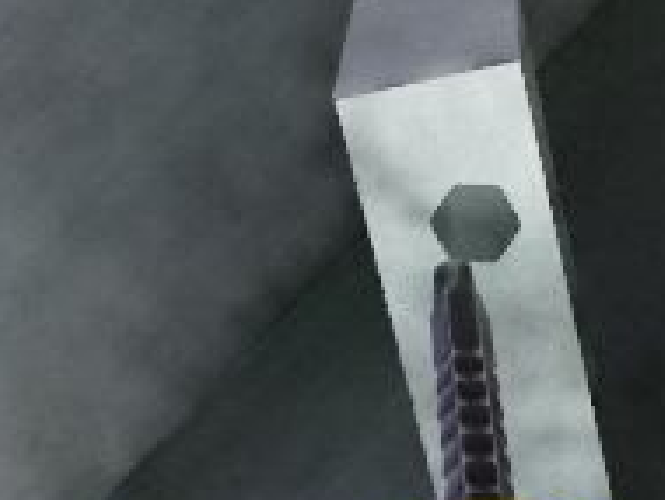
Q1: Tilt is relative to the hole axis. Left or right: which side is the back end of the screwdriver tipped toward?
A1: Right

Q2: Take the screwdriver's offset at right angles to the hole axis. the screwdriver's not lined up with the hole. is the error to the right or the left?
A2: to the left

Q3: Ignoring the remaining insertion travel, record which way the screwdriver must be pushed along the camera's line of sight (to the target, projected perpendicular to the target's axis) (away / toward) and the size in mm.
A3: Toward, 3 mm

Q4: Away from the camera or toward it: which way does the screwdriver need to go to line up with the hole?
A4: toward

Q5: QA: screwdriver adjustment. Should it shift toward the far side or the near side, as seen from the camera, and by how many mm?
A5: Near side, 3 mm

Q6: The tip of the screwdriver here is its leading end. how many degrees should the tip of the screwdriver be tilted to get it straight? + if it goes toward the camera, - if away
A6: -4°

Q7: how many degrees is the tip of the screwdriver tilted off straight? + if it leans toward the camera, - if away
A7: +4°
